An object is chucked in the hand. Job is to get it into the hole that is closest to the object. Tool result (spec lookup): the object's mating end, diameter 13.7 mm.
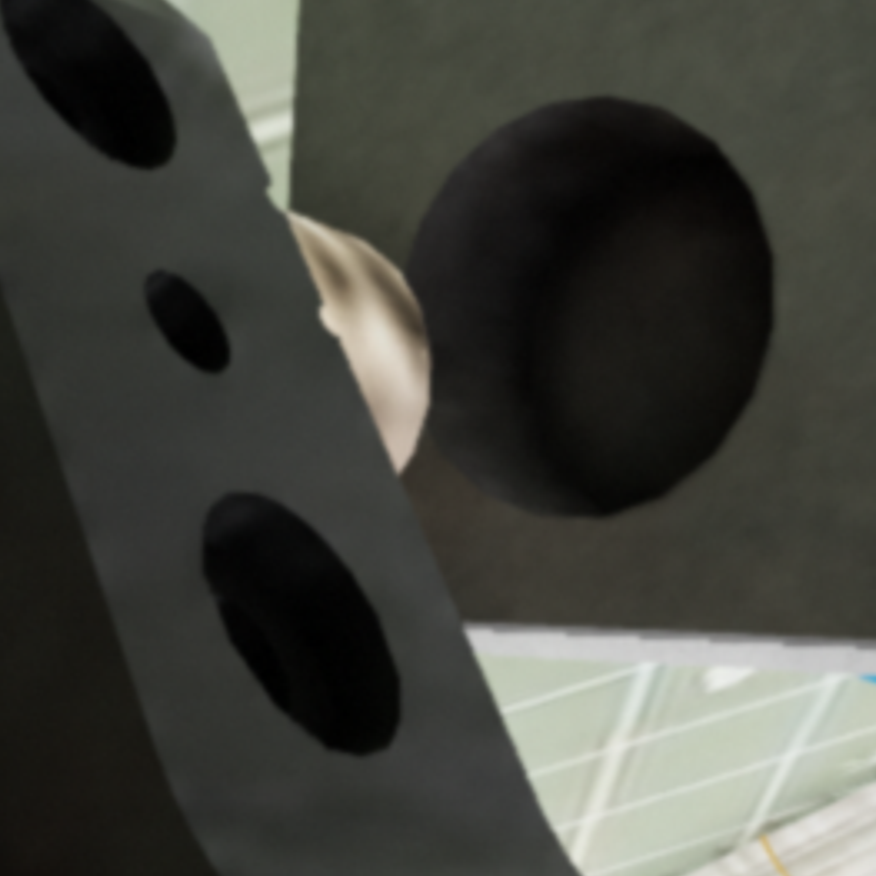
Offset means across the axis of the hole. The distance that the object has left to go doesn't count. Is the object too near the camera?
No
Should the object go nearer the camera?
Yes
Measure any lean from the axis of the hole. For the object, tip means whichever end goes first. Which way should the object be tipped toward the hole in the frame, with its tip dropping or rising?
rising
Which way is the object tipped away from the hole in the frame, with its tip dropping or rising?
dropping
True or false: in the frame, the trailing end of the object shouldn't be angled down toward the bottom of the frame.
False
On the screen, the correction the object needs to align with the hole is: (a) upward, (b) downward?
(a) upward
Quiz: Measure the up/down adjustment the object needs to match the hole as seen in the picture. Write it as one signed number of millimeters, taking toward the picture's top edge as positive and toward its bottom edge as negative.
+6.8 mm
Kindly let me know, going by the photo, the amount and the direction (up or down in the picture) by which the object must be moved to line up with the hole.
Up, 6.8 mm
